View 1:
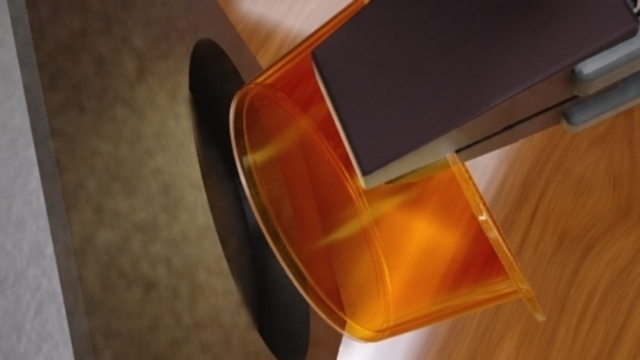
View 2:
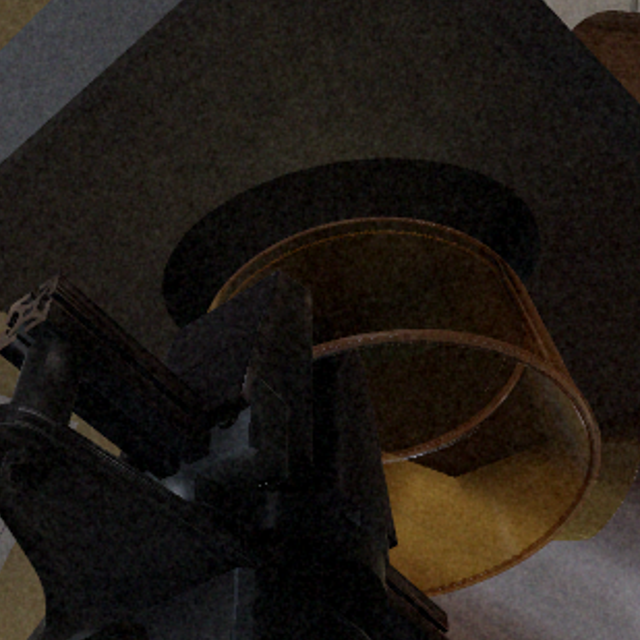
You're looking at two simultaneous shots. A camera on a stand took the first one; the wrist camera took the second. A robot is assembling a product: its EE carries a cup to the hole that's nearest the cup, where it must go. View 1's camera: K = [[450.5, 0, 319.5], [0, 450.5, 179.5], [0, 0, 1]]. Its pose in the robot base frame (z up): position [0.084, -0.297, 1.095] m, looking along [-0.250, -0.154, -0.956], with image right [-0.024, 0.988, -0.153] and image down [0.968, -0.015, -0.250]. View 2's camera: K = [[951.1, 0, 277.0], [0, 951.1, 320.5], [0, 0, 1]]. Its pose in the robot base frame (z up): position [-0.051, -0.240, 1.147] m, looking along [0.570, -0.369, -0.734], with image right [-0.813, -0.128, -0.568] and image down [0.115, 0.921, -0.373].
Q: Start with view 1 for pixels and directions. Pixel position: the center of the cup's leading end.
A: (318, 207)
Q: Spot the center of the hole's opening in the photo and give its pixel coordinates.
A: (262, 199)
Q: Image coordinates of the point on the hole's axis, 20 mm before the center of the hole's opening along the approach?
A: (334, 178)
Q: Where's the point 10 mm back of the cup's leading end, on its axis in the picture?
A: (348, 191)
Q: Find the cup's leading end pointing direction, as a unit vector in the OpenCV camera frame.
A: [-0.84, 0.46, 0.29]
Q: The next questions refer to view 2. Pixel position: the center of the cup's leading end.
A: (364, 351)
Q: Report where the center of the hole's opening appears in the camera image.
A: (350, 282)
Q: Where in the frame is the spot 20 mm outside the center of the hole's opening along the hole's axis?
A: (363, 358)
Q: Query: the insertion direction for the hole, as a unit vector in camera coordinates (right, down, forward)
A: [-0.10, -0.86, 0.51]
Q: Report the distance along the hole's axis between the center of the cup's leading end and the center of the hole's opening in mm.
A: 13 mm
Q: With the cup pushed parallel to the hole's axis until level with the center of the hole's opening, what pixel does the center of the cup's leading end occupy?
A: (356, 304)
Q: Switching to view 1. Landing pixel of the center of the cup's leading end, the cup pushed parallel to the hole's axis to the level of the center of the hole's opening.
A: (274, 219)
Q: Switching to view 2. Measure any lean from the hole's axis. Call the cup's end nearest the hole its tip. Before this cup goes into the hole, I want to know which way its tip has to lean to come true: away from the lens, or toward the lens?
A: Toward the lens
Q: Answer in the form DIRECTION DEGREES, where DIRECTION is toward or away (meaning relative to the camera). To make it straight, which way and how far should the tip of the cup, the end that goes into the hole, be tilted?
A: toward 18
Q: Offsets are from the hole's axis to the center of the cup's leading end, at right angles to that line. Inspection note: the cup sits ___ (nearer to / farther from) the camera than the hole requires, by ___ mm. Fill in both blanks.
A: Farther from, 10 mm
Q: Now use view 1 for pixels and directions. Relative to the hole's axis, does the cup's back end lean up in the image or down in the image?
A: Up
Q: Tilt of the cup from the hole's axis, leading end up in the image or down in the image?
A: Down
